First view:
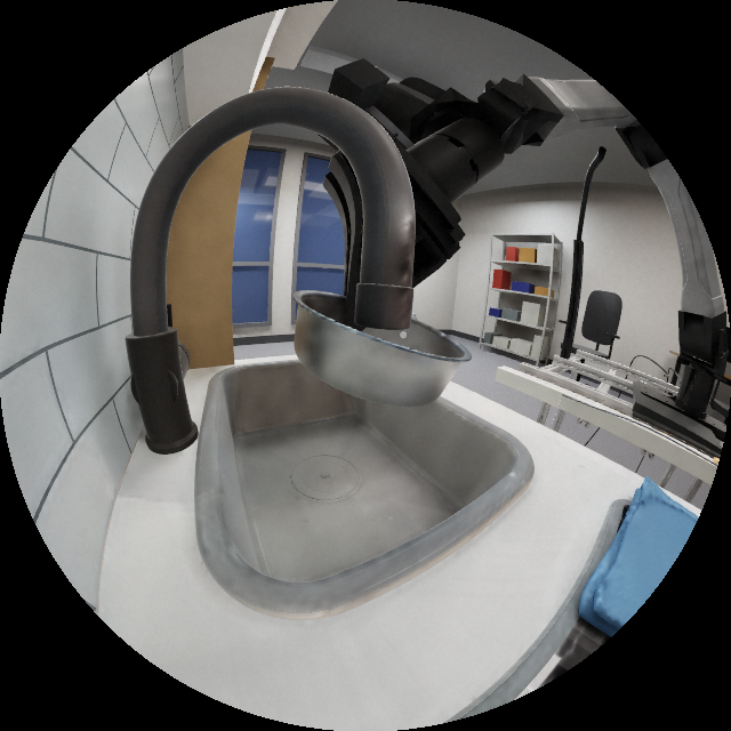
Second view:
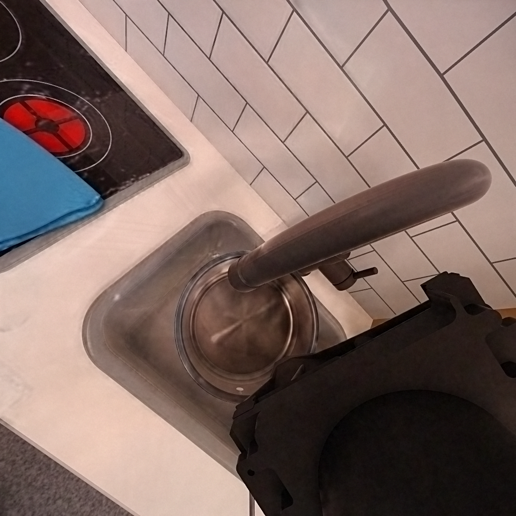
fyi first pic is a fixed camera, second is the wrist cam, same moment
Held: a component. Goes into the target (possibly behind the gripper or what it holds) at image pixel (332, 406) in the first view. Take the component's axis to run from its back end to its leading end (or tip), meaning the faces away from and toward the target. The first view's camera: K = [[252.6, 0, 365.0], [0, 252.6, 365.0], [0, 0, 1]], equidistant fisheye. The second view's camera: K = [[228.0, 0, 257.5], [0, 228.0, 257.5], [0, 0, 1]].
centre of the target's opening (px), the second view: (253, 336)
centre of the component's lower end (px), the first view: (368, 366)
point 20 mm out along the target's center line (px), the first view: (332, 379)

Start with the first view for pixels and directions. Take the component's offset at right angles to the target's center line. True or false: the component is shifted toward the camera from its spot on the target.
True

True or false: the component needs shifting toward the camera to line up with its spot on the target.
False

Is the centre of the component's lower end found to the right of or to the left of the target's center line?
right
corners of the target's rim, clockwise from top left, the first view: (217, 368), (358, 355), (534, 453), (234, 603)
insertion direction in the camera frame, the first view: [-0.07, 0.95, 0.30]
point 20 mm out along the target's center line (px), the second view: (264, 336)
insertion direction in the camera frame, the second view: [-0.48, 0.30, 0.82]
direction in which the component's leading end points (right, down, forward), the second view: [-0.25, 0.29, 0.92]
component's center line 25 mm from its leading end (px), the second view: (250, 320)
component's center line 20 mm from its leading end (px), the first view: (379, 334)

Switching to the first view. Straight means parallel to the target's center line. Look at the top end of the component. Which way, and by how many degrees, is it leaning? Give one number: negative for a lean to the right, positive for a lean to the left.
-14°
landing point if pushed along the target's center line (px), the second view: (226, 324)
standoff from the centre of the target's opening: 37.4 mm
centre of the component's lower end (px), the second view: (244, 321)

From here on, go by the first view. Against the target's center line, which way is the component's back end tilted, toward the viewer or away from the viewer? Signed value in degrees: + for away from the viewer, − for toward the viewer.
-4

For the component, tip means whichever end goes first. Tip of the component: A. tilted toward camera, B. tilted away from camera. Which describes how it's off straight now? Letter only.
B
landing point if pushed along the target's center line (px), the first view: (363, 423)
